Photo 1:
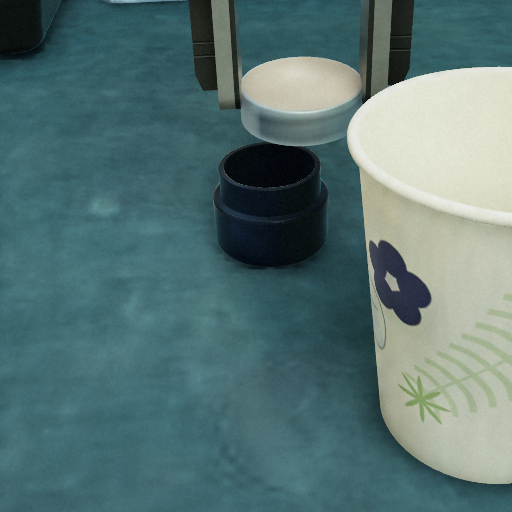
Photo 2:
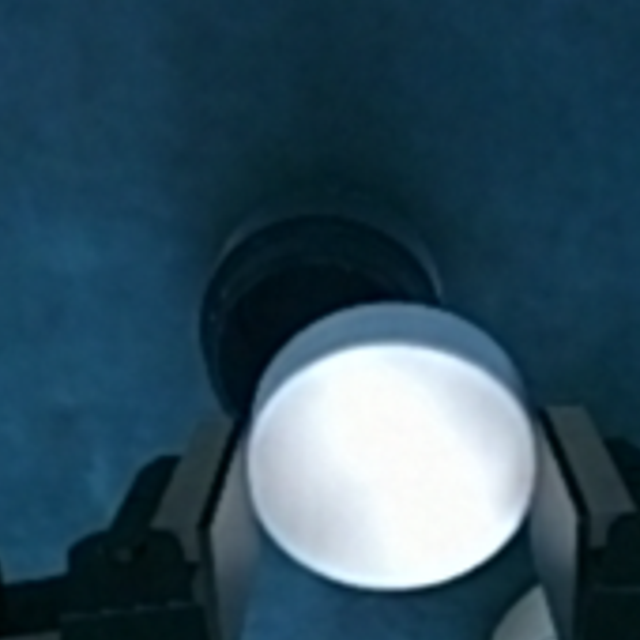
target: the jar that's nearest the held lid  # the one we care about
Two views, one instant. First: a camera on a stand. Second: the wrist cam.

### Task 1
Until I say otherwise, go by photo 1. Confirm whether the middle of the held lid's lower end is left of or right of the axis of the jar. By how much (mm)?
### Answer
Right, 11 mm

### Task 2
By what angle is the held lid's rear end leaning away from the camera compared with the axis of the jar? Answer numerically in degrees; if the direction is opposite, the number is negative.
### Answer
-4

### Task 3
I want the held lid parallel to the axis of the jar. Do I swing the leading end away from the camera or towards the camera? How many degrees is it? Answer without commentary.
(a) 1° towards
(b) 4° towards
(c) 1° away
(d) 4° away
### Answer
b
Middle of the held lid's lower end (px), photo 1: (301, 115)
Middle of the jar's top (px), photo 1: (269, 164)
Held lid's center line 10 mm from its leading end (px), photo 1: (301, 88)
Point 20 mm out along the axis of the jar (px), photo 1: (267, 111)
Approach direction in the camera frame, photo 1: [0.05, 0.82, 0.57]
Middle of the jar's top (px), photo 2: (317, 360)
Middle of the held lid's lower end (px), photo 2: (391, 429)
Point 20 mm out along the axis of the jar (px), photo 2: (310, 414)
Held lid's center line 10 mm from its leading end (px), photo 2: (392, 466)
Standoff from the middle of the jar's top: 20 mm
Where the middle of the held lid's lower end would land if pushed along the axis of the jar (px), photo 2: (389, 375)
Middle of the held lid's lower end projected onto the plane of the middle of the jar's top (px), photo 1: (301, 167)
